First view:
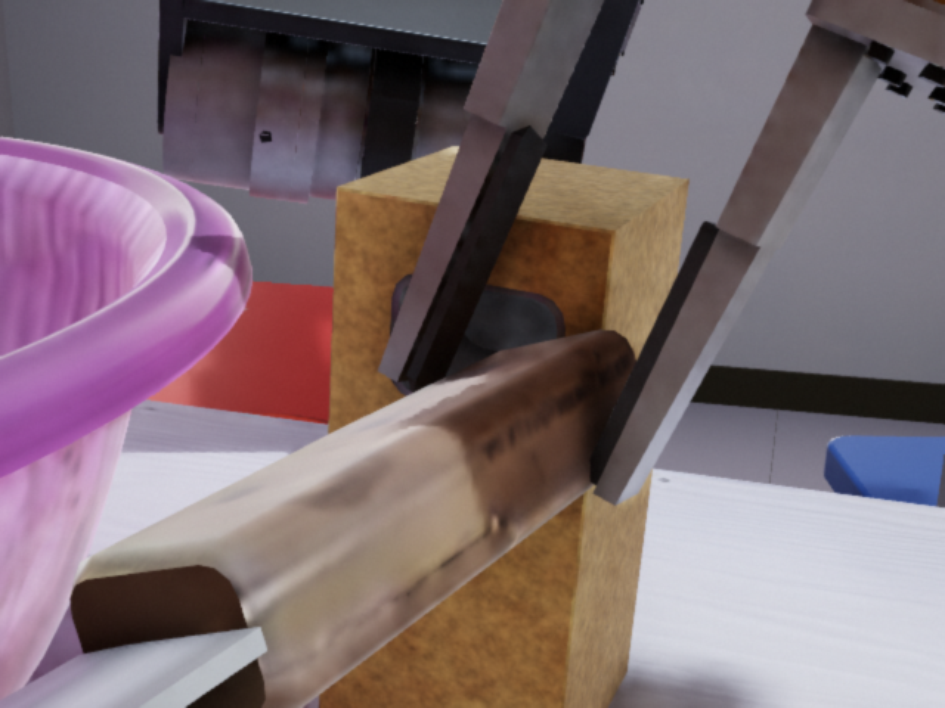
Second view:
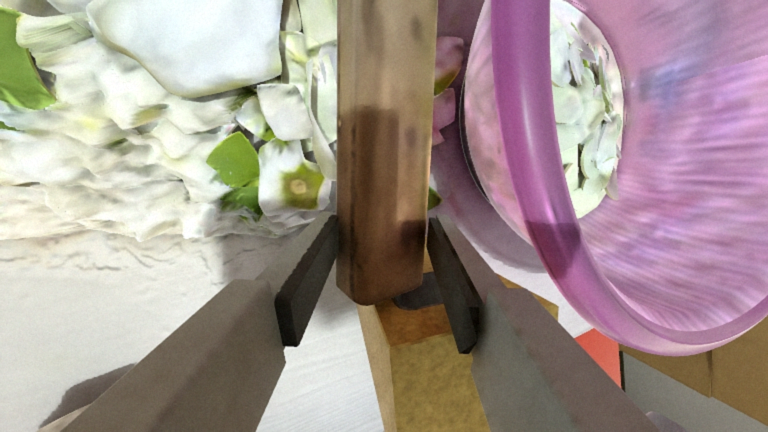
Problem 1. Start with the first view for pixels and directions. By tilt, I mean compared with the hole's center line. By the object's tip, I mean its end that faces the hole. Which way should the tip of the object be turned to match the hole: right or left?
Left

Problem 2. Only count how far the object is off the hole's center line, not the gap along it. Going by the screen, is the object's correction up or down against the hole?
The correction is up on the screen.

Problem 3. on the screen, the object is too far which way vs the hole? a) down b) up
a

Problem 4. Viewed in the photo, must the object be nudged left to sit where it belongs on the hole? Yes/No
Yes

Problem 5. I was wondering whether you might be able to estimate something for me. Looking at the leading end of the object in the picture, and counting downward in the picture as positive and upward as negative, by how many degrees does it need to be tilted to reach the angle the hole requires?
-3°

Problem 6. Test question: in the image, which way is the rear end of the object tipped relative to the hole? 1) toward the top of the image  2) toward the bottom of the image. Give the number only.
1

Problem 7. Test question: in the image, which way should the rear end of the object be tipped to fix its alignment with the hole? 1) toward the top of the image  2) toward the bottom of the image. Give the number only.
2

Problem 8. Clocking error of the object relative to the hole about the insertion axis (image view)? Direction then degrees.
CCW 23 deg

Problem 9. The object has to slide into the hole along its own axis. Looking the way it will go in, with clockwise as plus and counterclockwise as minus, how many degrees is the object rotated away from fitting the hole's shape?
-23°
